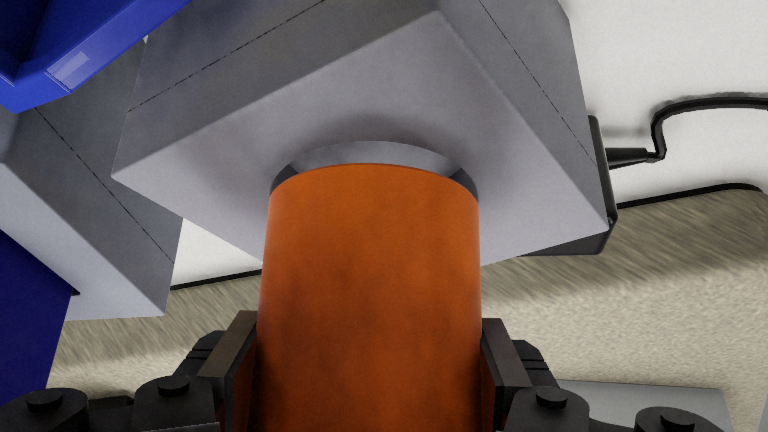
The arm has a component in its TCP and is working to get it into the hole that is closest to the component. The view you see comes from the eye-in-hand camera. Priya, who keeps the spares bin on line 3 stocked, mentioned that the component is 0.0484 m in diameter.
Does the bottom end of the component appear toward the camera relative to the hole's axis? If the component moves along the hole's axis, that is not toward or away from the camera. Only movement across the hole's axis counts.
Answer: Yes
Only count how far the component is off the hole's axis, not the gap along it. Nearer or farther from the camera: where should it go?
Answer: farther
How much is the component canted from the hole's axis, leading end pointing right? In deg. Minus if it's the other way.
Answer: 1
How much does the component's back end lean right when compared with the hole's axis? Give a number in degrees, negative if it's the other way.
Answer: -1
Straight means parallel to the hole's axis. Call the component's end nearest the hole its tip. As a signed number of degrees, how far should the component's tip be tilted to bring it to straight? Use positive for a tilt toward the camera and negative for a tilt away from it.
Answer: -9°
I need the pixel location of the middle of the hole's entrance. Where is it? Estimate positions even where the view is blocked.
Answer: (374, 205)
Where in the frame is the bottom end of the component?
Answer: (374, 208)
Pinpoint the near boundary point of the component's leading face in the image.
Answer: (374, 161)
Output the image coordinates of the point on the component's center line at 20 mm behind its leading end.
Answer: (370, 291)
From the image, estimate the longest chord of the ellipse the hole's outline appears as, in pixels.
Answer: 208
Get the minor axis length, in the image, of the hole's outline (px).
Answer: 112
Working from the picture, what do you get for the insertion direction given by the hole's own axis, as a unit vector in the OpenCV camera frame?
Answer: [0.01, -0.85, 0.52]
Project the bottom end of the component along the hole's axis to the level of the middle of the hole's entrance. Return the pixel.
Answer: (374, 179)
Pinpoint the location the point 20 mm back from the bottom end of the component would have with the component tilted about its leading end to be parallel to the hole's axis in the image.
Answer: (372, 286)
